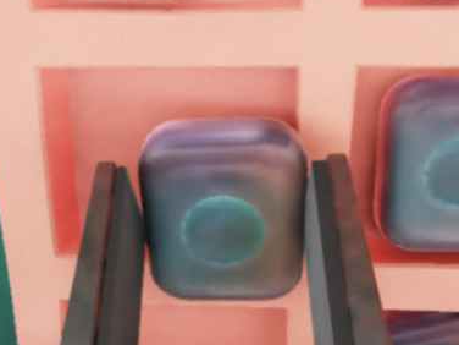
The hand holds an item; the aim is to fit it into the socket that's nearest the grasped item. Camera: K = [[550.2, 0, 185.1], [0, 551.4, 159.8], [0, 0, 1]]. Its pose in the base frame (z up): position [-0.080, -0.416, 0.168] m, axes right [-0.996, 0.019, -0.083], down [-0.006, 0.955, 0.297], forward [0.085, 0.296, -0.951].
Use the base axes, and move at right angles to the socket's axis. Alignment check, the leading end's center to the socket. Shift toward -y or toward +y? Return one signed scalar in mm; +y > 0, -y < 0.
-5
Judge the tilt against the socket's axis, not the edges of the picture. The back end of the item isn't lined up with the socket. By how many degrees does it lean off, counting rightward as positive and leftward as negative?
+2°
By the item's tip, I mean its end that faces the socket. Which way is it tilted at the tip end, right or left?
left
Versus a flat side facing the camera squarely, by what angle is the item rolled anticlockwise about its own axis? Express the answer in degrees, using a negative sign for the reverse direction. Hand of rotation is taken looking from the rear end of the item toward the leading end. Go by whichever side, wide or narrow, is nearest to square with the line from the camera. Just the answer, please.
3
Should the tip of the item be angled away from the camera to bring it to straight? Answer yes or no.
yes
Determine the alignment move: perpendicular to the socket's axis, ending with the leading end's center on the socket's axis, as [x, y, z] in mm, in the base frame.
[15.0, -5.5, 0.0]
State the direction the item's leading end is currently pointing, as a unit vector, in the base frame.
[0.00, -0.20, -0.98]
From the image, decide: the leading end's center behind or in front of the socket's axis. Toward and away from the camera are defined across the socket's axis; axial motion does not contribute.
Behind
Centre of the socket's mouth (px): (169, 169)
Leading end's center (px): (224, 202)
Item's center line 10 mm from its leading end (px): (223, 225)
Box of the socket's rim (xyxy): [38, 67, 301, 264]
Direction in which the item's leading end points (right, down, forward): [0.08, -0.48, 0.87]
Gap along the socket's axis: 10 mm
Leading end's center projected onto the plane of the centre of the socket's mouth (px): (224, 189)
